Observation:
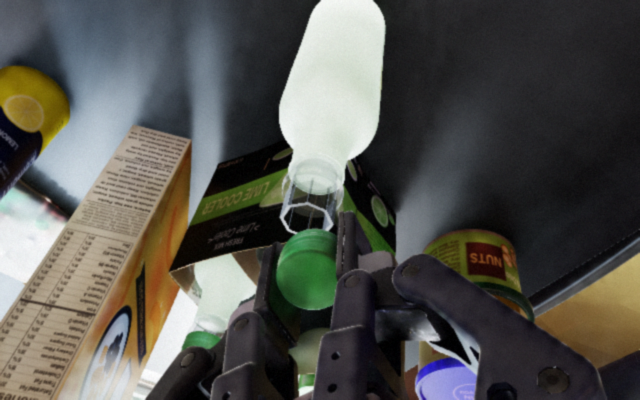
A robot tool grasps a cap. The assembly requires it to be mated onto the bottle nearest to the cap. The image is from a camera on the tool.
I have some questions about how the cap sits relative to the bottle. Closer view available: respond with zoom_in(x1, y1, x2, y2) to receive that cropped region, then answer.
zoom_in(220, 140, 380, 300)
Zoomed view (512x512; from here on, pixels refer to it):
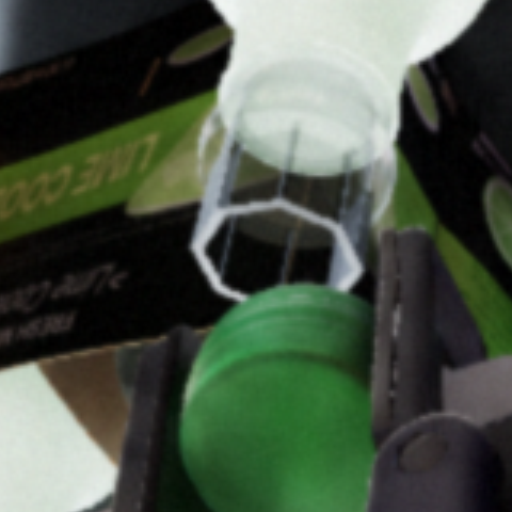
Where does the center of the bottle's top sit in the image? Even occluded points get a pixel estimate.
[276, 259]
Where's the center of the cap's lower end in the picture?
[307, 378]
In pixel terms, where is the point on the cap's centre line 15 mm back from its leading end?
[294, 438]
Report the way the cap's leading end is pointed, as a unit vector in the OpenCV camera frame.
[0.08, -0.32, 0.94]
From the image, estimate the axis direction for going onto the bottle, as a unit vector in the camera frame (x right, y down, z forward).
[0.14, -0.71, 0.69]
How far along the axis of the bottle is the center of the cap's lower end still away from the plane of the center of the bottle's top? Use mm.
13.6 mm
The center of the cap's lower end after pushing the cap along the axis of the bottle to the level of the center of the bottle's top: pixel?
[322, 292]
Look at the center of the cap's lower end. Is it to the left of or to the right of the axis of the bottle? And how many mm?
Right, 6.3 mm
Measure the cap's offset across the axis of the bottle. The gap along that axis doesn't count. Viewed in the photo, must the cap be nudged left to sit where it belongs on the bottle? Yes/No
Yes
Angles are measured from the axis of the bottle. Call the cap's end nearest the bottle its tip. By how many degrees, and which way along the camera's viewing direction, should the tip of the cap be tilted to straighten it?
27° toward the camera
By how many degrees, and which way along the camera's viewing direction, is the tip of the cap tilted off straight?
27° away from the camera
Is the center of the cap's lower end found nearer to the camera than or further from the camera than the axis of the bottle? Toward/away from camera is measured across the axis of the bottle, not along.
Further
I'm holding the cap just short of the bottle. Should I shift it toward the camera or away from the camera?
I should shift it toward the camera.
